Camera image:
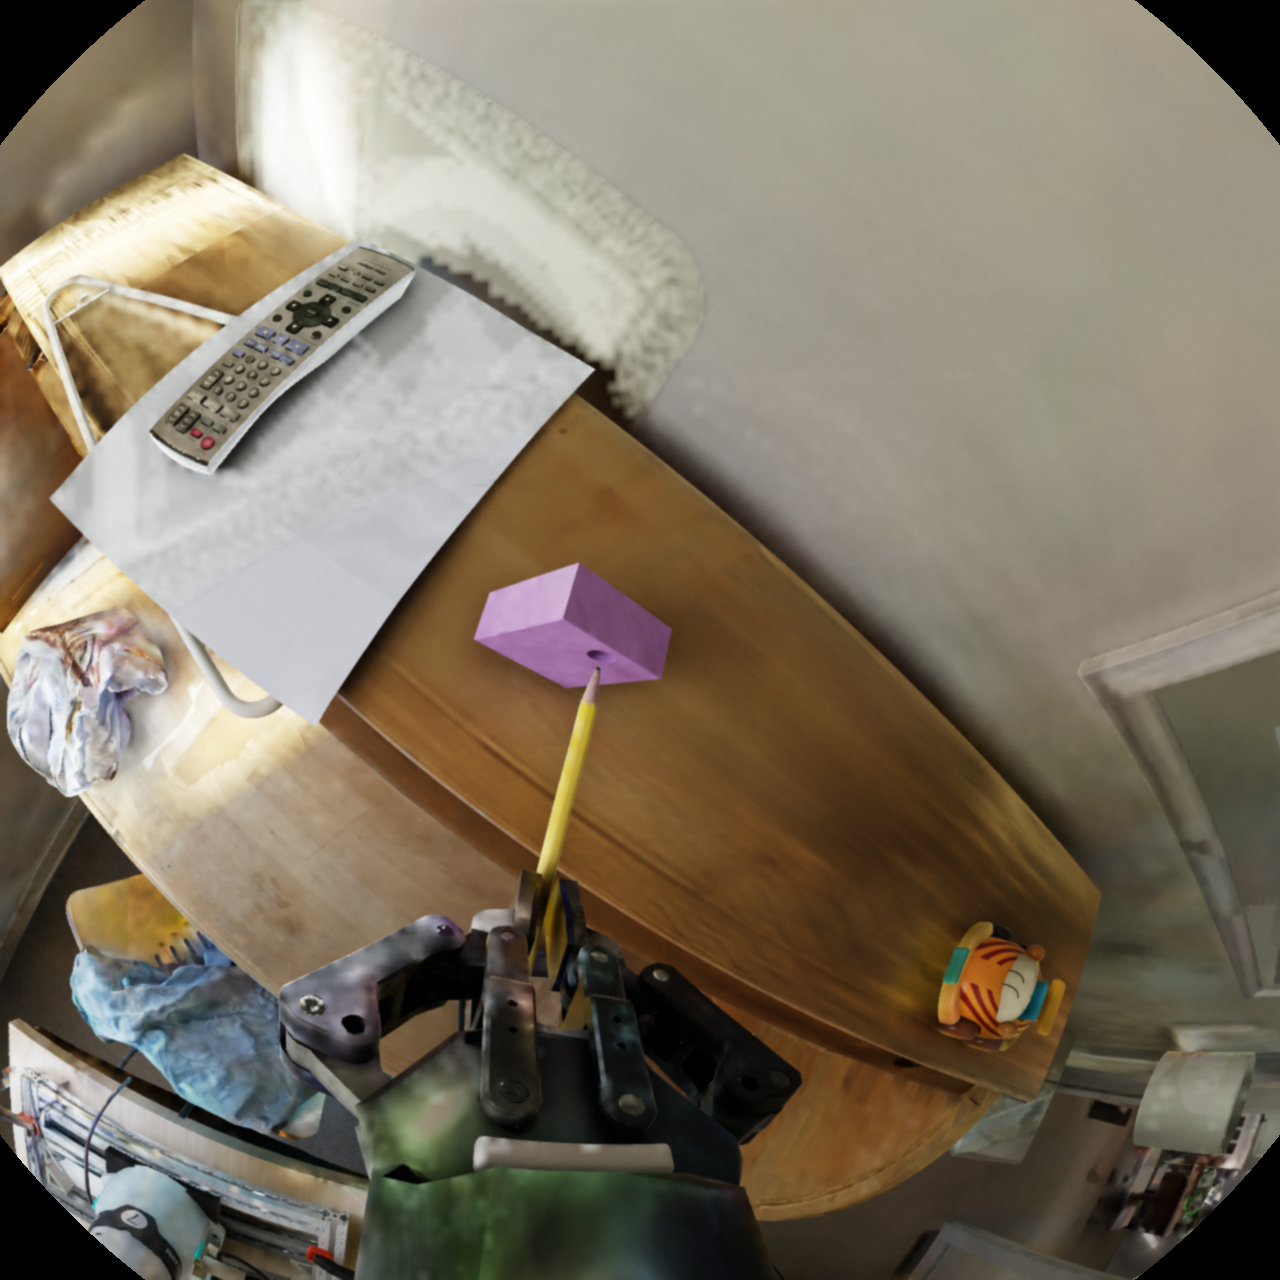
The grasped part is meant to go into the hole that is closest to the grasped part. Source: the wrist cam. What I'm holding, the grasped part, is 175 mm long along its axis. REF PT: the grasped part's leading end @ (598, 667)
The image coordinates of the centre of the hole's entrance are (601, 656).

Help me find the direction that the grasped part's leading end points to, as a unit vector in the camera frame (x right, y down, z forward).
[0.22, -0.90, 0.38]
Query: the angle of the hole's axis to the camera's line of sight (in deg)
69.6°
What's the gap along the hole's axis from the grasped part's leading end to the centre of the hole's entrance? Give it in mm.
3.8 mm
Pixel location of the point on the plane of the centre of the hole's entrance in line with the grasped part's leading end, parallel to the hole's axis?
(600, 658)
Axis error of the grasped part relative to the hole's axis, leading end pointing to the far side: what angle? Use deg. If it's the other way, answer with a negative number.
-0.8
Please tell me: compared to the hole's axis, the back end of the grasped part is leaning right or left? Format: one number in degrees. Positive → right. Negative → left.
-1.2
